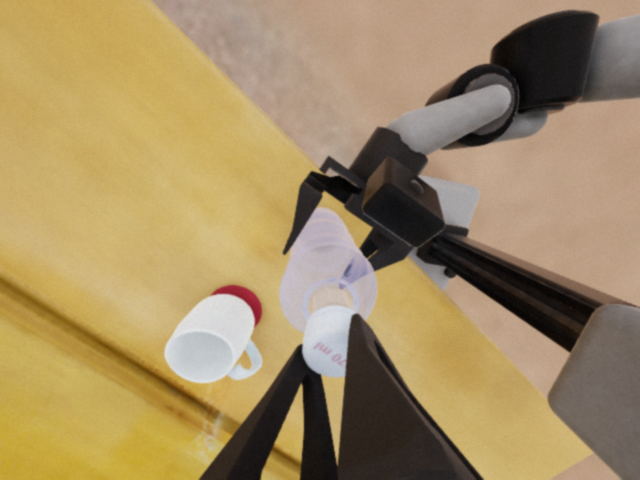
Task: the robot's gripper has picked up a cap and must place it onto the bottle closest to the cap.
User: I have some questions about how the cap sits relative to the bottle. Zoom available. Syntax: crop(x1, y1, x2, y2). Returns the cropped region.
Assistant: crop(280, 270, 380, 370)
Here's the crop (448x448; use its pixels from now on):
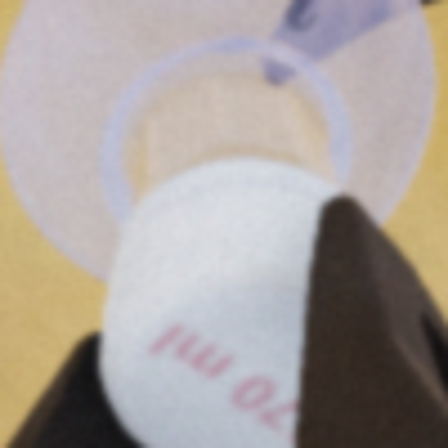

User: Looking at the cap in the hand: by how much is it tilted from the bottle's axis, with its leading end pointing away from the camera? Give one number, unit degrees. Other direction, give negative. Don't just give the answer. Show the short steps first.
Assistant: If it were straight, the cap would be seen about 36° from end-on
It's seen about 43° from end-on
Its rear end leans 43 - 36 = 7° away from the camera, so its leading end points toward the camera
Answer: -7

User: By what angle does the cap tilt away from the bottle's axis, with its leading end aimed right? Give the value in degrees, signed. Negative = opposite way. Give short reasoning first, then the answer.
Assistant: Leading end at (245, 260)
10 mm back along its center line: (247, 323)
If it were straight, that would be at (253, 314)
The difference has a component of 6.7 px left
At about 8.61 px/mm, that's 6.7 / 8.61 = 0.8 mm
Its rear end leans asin(0.8 / 10) = 5° that way, so its leading end points right
Answer: 5

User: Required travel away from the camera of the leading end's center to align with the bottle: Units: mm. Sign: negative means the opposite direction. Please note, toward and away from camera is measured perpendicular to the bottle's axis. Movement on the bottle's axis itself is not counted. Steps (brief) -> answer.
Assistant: Leading end at (245, 260), bottle at (238, 226)
Gap along the axis ≈ 3.6 mm
Pushed straight on, it lands at (242, 242)
Its miss has a component of 16.5 px away from the camera
Scale that way ≈ 6.77 px/mm
Offset = 16.5 / 6.77 = 2.4 mm
Answer: -2.4
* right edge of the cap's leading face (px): (373, 249)
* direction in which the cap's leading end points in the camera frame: [0.03, -0.38, 0.92]
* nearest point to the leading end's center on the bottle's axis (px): (241, 244)
